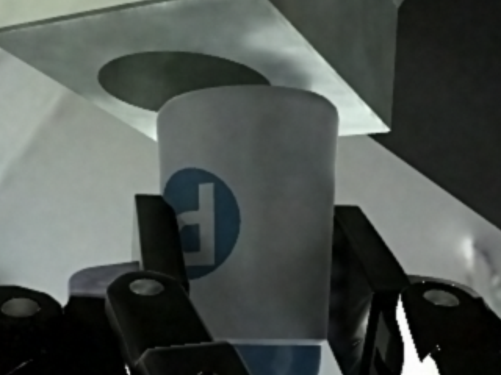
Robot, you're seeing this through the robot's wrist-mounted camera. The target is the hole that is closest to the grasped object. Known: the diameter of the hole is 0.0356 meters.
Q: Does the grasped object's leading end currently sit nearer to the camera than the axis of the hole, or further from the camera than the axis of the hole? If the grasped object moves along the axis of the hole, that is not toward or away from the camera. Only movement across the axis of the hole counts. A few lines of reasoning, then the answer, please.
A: Leading end at (246, 106), hole at (184, 87)
Gap along the axis ≈ 5.5 mm
Pushed straight in, it lands at (249, 79)
Its miss has a component of 13.2 px nearer to the camera
Scale that way ≈ 1.87 px/mm
Offset = 13.2 / 1.87 = 7.1 mm
Final answer: Nearer
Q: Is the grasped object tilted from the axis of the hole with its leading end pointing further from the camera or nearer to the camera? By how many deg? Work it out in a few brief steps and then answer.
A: Leading end at (246, 106)
30 mm back along its center line: (246, 260)
If it were straight, that would be at (232, 257)
The difference has a component of 2.6 px further from the camera
At about 0.98 px/mm, that's 2.6 / 0.98 = 2.7 mm
Its tail end leans asin(2.7 / 30) = 5° that way, so its leading end points nearer to the camera
Final answer: Nearer, 5°
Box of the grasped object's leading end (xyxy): [158, 81, 336, 126]
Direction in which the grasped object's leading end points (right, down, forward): [0.01, -1.00, 0.09]
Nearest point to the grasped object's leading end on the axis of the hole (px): (182, 112)
